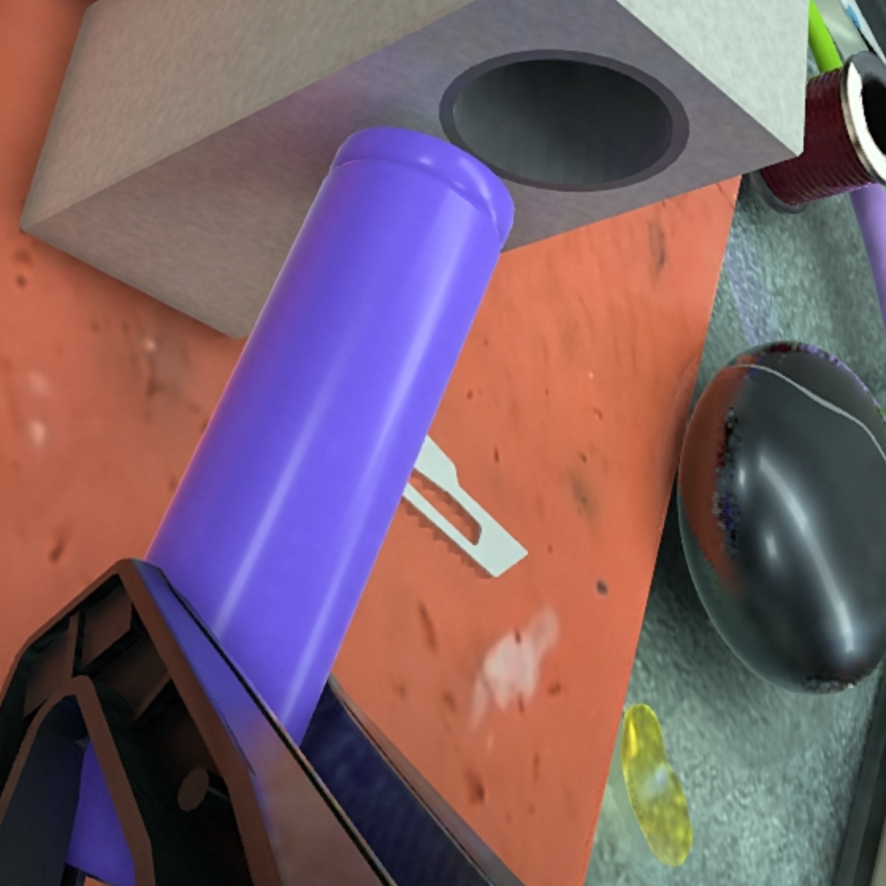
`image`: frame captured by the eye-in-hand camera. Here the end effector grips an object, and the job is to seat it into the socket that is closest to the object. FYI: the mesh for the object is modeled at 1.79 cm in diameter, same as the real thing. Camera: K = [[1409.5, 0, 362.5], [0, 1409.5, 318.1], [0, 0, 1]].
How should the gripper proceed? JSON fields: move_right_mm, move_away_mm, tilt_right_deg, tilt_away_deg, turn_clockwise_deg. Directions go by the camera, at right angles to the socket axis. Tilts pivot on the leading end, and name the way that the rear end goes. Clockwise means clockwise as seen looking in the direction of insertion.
{"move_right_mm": 11.6, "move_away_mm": -5.4, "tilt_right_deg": 12, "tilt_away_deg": -1, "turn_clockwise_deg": 0}
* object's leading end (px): (429, 178)
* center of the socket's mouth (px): (562, 126)
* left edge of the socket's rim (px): (453, 111)
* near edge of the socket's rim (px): (576, 60)
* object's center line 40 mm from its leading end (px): (260, 560)
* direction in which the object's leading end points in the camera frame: [0.38, -0.85, 0.38]
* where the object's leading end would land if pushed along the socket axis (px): (435, 140)
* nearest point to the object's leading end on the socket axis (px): (557, 165)
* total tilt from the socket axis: 13°
